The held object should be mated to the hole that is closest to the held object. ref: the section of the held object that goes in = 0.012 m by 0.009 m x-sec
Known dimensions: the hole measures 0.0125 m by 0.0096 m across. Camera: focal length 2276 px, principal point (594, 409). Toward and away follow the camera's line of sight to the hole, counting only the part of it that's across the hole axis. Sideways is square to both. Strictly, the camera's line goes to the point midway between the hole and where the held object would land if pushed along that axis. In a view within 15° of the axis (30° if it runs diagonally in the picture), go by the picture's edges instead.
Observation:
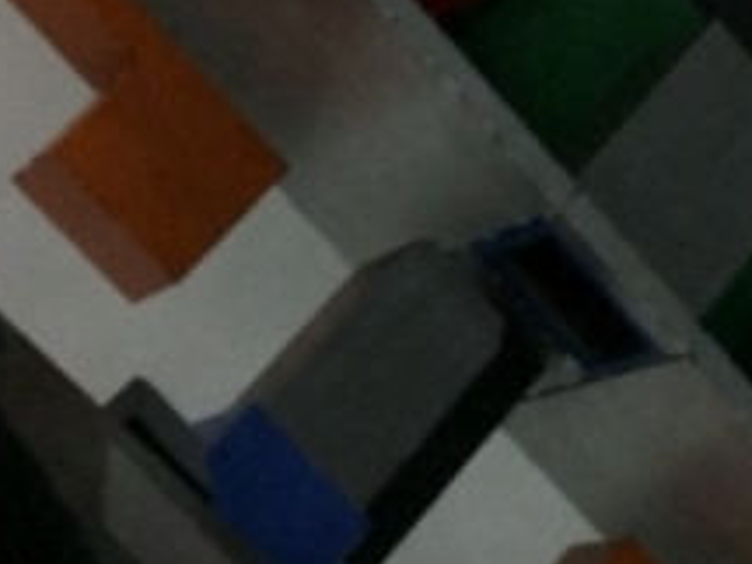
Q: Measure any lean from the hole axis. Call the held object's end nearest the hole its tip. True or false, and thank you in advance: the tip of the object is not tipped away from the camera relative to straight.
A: False

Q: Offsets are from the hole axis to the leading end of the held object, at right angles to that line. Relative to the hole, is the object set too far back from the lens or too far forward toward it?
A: Too far forward toward the lens, 4 mm.

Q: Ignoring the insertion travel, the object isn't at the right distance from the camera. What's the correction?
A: Move it farther from the camera.

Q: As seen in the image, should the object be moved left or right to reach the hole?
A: Right

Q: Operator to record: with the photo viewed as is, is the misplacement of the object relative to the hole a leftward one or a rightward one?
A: Leftward
